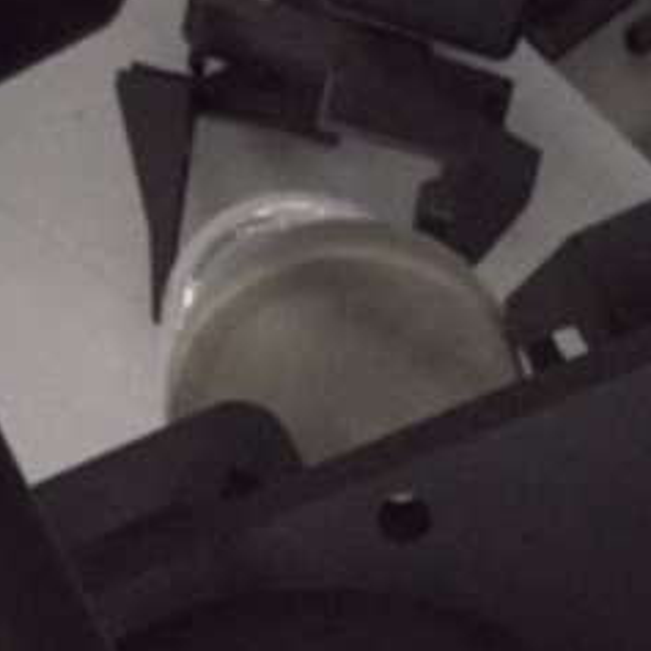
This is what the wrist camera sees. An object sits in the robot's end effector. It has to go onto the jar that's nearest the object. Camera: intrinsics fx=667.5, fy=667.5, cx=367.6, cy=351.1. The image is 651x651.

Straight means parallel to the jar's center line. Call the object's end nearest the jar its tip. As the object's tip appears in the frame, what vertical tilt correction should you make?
Tip tilted down
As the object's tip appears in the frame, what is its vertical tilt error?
Tip tilted up
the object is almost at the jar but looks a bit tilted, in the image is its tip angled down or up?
its tip is angled up.
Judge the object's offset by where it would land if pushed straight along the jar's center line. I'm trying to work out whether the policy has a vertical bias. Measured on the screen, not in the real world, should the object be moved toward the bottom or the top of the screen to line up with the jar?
Top
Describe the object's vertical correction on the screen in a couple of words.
Move it up
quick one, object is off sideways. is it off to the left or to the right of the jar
to the right
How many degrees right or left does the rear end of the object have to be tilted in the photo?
10.8° right.
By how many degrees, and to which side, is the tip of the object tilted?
10.8° to the right
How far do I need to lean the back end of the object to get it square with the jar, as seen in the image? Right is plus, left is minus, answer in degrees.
10.8°
